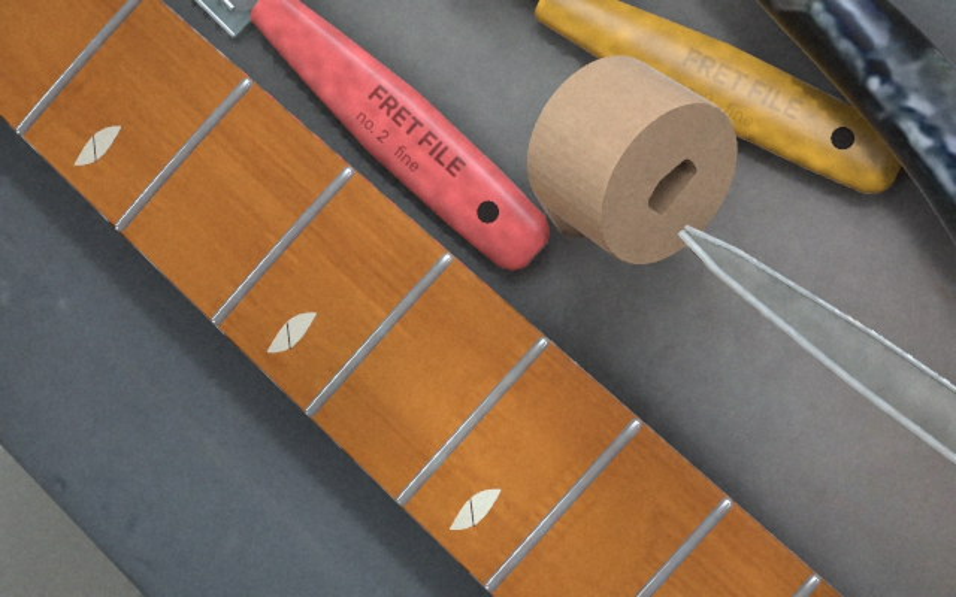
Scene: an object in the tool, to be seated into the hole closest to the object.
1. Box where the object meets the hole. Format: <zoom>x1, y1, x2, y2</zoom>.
<zoom>560, 100, 830, 370</zoom>
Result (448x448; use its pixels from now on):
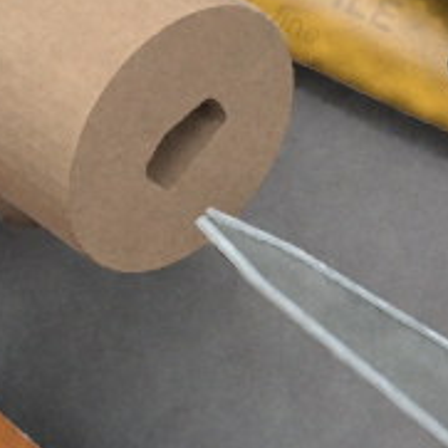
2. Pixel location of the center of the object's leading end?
x=202, y=216
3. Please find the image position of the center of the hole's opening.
x=183, y=142
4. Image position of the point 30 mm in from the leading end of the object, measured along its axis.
x=403, y=359
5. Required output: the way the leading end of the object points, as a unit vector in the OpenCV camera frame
[-0.61, -0.52, 0.59]
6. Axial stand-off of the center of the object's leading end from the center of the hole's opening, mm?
9 mm
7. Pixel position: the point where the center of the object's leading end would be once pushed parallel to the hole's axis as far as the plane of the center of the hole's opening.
x=152, y=182
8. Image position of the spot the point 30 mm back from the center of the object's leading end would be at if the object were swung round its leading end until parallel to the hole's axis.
x=395, y=348
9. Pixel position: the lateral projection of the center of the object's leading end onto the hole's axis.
x=234, y=175
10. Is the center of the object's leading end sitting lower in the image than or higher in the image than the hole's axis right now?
Lower
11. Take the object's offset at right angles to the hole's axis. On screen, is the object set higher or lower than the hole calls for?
lower
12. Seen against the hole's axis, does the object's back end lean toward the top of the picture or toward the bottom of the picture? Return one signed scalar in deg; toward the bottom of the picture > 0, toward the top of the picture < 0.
+1
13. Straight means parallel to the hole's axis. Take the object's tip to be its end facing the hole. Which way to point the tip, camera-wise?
Away from the camera.
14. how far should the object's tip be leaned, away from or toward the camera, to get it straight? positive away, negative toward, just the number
+5°
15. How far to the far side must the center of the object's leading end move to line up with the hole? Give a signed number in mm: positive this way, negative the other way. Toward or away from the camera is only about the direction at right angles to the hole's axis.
+1
